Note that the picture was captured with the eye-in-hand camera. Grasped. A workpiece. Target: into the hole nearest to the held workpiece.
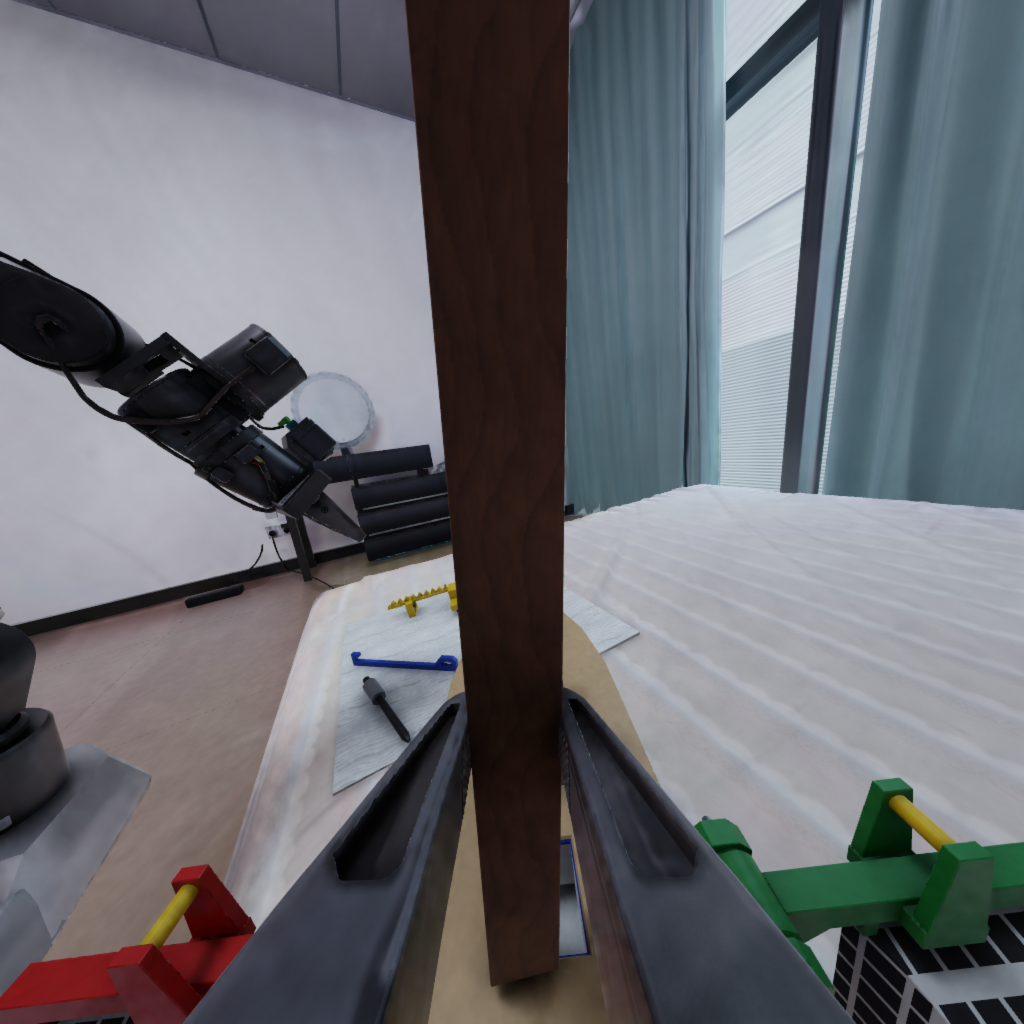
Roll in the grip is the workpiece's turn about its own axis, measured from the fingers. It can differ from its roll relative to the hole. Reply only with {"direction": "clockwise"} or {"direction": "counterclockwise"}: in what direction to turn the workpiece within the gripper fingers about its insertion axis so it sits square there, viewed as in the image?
{"direction": "clockwise"}
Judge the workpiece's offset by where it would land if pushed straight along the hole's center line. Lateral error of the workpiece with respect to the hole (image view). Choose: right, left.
Left
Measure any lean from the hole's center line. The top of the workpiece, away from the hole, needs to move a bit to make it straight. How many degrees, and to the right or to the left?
5° to the left
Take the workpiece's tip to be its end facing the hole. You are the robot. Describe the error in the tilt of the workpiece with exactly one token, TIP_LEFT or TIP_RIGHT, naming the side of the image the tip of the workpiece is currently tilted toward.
TIP_LEFT
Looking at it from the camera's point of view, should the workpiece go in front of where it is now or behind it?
behind
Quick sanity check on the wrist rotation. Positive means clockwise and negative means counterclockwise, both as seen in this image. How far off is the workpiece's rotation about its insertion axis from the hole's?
-7°
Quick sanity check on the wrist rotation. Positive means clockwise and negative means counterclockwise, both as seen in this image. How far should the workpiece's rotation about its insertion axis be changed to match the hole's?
7°
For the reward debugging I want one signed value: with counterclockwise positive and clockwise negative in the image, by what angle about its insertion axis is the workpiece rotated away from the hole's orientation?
7°
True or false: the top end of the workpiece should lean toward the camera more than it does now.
False
